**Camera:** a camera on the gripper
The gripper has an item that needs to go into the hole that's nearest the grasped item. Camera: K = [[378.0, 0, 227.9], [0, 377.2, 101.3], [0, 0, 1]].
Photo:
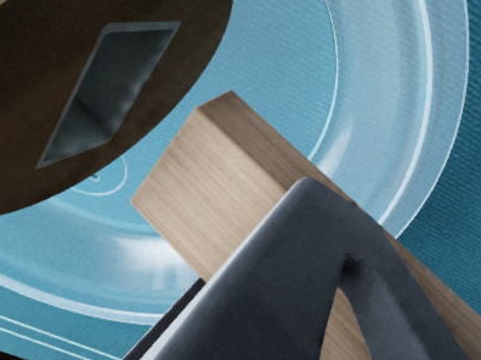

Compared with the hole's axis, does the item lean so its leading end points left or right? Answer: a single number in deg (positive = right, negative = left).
-3
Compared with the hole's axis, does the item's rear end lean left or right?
Right
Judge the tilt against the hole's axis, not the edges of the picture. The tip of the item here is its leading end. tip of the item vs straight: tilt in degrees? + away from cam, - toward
-3°
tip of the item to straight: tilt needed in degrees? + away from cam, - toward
+3°
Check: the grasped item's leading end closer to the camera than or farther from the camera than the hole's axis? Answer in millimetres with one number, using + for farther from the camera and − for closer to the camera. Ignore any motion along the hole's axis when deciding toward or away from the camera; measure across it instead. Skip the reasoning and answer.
9.7
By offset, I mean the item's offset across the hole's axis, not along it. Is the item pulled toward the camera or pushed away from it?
pushed
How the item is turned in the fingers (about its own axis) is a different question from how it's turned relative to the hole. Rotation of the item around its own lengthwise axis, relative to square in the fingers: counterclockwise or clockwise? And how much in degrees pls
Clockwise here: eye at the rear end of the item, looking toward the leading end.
Clockwise, 1°
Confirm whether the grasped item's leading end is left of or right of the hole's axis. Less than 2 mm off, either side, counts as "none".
Right
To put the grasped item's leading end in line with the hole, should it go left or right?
Left
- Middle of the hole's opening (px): (108, 95)
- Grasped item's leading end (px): (179, 145)
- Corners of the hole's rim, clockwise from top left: (105, 32), (174, 28), (110, 137), (42, 162)
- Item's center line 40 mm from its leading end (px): (336, 300)
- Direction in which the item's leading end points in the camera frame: [-0.72, -0.67, 0.18]
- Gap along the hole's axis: 13.1 mm
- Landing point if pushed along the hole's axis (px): (136, 99)
